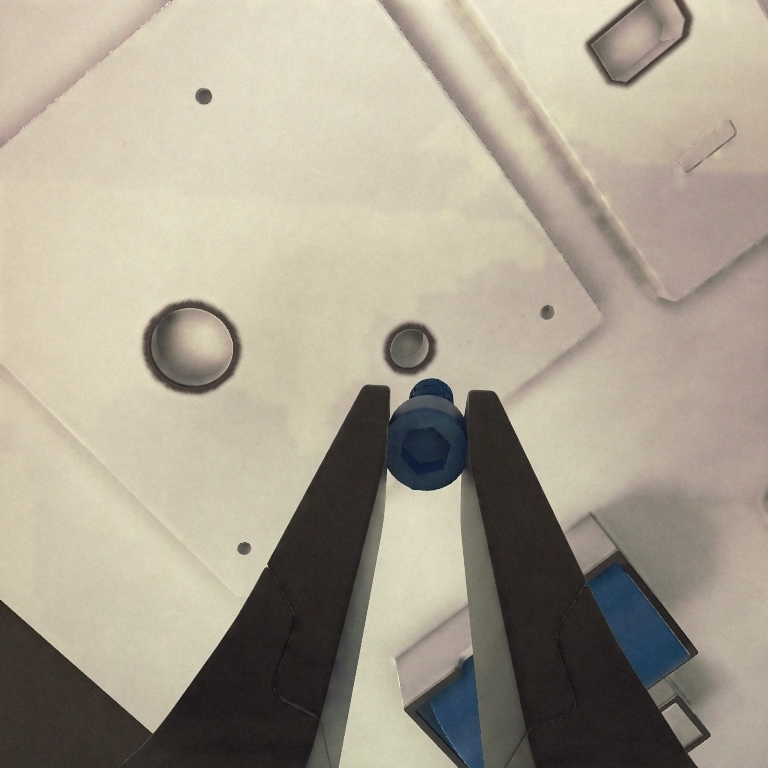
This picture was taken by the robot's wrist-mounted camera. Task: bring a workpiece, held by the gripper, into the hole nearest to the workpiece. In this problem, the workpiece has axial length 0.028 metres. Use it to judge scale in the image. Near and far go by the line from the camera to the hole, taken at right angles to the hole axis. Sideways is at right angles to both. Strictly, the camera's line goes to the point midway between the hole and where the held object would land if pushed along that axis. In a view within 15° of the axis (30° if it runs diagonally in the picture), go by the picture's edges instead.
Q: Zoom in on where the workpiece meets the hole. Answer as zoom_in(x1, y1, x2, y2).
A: zoom_in(300, 260, 520, 480)
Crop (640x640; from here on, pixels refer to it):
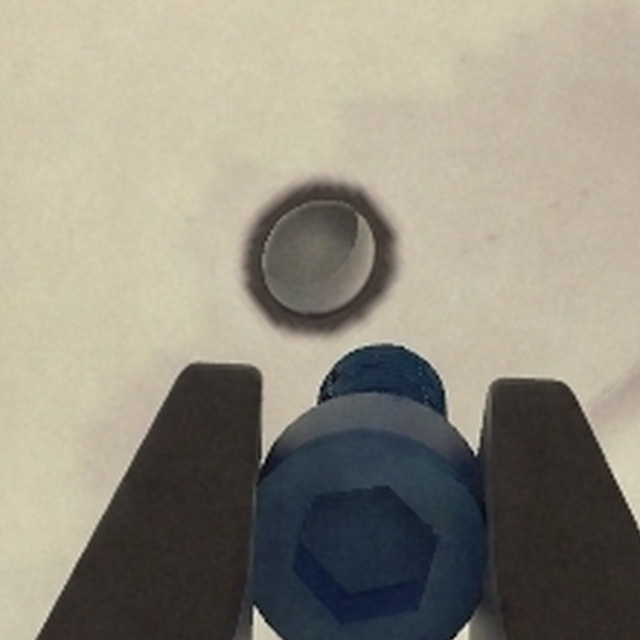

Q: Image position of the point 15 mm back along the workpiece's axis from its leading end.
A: x=375, y=476

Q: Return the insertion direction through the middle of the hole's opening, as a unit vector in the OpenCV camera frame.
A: [-0.11, -0.28, 0.95]

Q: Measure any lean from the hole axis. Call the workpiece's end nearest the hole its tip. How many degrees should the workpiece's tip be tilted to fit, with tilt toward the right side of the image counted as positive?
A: -8.4°

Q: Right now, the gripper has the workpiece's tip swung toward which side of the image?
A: Right

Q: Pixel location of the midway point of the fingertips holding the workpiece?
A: x=347, y=423

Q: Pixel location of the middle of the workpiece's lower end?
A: x=382, y=405

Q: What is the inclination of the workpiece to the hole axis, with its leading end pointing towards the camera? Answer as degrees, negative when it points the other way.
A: -7.1

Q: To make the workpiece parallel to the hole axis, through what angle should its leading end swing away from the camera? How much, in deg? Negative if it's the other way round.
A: -7.1

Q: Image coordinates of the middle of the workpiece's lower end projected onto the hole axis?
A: x=417, y=431

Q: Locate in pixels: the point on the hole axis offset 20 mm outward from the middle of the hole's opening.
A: x=358, y=327

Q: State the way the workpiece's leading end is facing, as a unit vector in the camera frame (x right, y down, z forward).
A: [0.08, -0.24, 0.97]

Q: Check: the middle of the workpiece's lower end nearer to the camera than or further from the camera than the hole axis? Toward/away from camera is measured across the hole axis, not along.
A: Nearer

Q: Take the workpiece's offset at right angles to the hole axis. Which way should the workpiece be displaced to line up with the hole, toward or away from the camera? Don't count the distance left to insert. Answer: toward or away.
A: away

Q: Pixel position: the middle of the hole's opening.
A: x=320, y=259

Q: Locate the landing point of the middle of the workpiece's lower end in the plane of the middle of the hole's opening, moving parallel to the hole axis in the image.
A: x=292, y=238

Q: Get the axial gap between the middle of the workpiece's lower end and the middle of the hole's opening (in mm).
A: 44 mm

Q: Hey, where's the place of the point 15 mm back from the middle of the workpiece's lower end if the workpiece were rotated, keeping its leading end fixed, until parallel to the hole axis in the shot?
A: x=426, y=486
